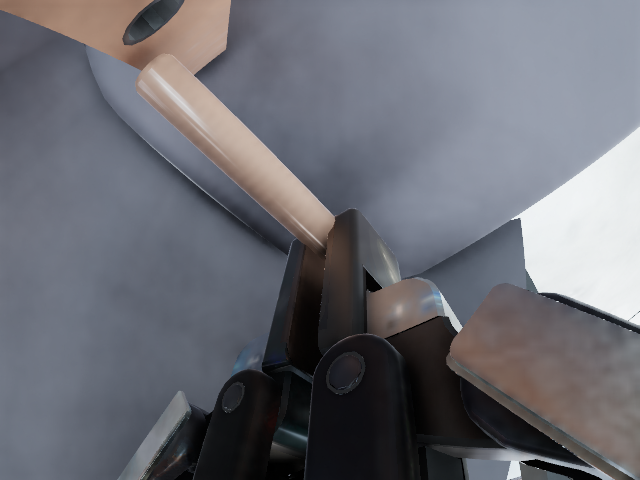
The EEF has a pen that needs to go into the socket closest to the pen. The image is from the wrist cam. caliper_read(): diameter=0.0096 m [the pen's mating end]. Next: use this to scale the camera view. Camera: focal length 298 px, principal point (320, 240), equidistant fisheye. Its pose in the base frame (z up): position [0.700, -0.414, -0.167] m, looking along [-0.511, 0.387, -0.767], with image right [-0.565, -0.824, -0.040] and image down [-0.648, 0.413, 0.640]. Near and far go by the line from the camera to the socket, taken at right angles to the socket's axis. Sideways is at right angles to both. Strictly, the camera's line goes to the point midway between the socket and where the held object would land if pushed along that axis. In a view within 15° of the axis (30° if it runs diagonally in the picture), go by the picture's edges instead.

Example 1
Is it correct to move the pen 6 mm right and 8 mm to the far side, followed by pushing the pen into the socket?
Not yet. That move goes the wrong way. Swing the pen's tail end 5 degrees left, pivoting on its leading end. Move the pen 6 mm right and 8 mm to the near side. Then guide it straight in.
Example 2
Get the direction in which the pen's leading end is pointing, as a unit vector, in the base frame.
[1.00, 0.07, 0.05]
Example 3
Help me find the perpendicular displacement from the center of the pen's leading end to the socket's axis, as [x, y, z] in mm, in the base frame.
[0.0, -9.1, 3.9]
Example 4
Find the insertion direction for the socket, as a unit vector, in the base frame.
[1.00, 0.00, 0.00]
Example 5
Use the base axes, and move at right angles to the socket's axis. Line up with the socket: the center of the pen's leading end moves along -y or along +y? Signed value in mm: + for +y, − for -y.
-9
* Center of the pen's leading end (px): (149, 69)
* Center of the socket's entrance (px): (154, 18)
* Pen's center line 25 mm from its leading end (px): (238, 153)
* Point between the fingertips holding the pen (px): (346, 248)
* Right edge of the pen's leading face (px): (168, 50)
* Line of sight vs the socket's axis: 68 degrees
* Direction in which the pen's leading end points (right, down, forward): [-0.62, -0.58, -0.53]
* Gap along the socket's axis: 5 mm
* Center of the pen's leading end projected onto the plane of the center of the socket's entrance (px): (135, 52)
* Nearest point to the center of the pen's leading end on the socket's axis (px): (170, 36)
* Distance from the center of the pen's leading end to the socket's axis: 10 mm
